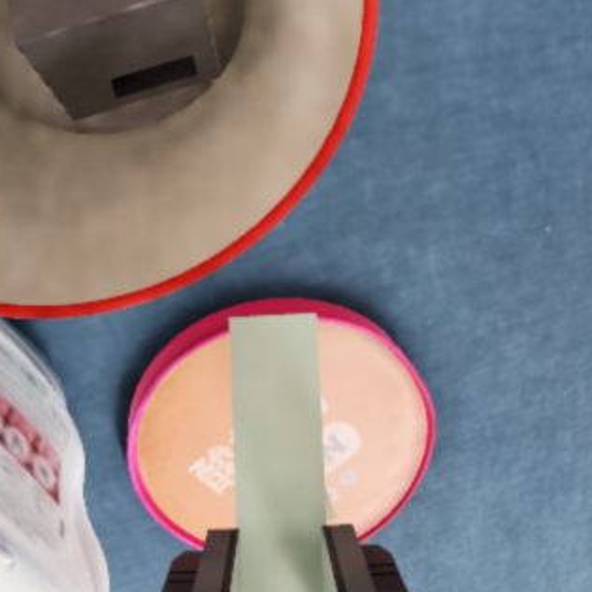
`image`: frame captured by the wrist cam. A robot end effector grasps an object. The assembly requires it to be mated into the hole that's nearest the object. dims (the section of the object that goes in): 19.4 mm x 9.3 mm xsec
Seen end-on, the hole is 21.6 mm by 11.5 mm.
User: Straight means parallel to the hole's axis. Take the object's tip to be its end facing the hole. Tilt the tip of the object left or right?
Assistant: Left
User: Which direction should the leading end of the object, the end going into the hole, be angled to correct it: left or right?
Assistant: left
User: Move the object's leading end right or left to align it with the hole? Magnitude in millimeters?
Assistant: Left, 12.3 mm
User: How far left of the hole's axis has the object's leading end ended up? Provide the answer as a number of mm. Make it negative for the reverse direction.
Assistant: -12.3
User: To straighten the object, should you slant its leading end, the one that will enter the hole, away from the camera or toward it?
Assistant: toward
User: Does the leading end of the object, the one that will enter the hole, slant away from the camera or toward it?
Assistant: away
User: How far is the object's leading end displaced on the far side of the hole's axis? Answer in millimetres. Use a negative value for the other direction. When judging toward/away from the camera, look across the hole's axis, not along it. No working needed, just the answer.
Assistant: -0.7
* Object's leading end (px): (273, 319)
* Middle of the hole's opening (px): (152, 77)
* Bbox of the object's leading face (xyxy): [228, 312, 316, 325]
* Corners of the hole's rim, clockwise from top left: (105, 81), (192, 55), (198, 74), (115, 99)
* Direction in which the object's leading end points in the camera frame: [-0.04, -1.00, 0.09]
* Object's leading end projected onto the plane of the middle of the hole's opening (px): (201, 62)
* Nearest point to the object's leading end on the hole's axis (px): (221, 334)
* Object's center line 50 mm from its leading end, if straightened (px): (331, 530)
